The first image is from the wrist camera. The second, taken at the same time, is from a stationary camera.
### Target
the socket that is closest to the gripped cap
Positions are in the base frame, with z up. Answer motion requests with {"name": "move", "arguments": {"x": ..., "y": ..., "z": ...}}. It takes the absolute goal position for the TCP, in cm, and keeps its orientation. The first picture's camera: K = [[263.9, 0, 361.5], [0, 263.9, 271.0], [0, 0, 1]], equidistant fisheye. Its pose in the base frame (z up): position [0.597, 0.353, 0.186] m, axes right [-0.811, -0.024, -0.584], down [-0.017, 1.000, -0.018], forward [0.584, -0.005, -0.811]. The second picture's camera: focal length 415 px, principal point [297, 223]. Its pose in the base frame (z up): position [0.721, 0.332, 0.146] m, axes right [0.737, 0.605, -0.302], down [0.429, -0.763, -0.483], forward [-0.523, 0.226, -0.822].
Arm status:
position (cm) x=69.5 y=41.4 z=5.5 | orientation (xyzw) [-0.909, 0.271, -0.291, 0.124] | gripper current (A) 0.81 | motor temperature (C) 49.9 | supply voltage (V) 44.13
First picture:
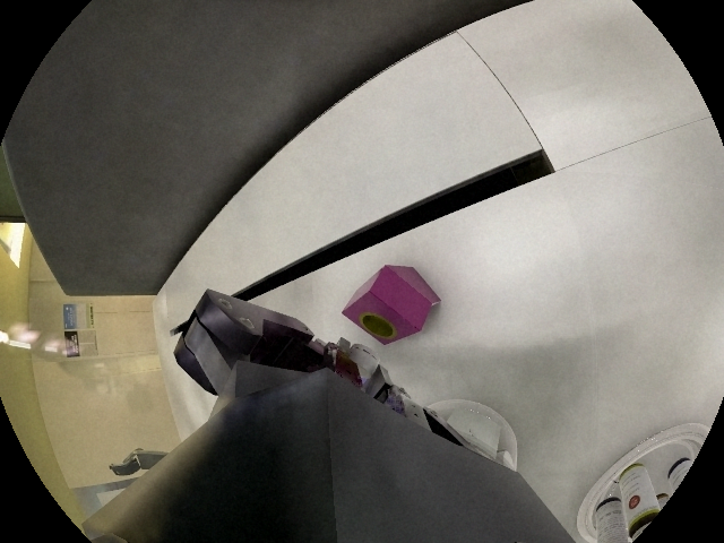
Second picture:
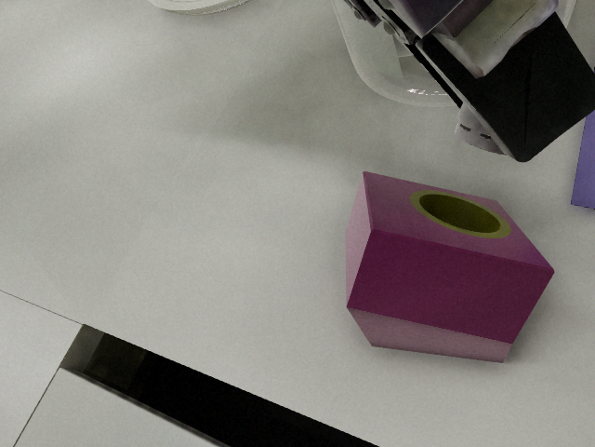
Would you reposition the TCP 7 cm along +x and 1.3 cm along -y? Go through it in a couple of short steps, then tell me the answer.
Now at x=69.5 y=41.4 z=5.5
Move by x=7.0 y=-1.3 z=0.0
x: 69.5 + 7.0 = 76.5
y: 41.4 - 1.3 = 40.1
z: 5.5 + 0.0 = 5.5
Answer: {"name": "move", "arguments": {"x": 76.5, "y": 40.1, "z": 5.5}}
